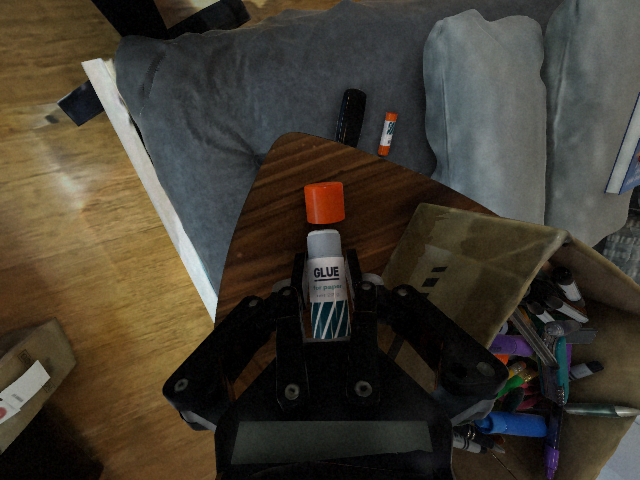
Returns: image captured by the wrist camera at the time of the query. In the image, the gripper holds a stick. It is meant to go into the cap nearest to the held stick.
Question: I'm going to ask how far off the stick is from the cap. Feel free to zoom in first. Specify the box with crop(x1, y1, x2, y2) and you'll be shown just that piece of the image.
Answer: crop(200, 170, 420, 390)
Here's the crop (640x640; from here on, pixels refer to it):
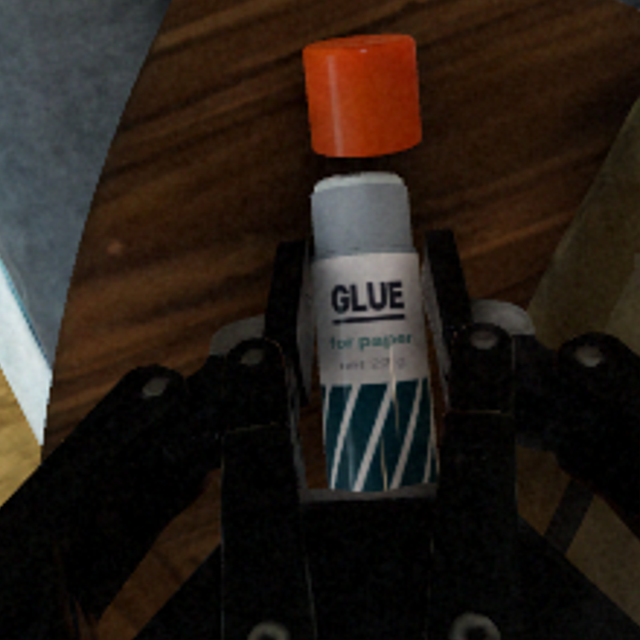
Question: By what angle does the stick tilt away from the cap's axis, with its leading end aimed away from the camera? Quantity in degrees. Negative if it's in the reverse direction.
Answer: 26.4
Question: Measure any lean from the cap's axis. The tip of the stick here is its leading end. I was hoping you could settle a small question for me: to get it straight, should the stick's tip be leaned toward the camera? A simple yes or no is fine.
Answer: Yes
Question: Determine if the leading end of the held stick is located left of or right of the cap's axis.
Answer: left
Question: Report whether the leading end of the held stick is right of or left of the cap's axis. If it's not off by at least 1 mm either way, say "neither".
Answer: left
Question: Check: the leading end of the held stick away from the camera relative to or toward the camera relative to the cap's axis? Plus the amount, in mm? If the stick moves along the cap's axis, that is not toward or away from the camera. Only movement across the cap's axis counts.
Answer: Unclear from this view: probably between 7 mm toward and 6 mm away. I'd look again from closer, or from another side.
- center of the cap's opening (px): (367, 143)
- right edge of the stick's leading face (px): (402, 176)
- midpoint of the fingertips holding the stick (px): (365, 264)
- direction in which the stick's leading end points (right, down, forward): [-0.08, -0.99, 0.15]
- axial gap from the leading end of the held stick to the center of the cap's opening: 9 mm
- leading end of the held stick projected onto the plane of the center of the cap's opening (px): (354, 144)
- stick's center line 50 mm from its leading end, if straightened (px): (374, 355)
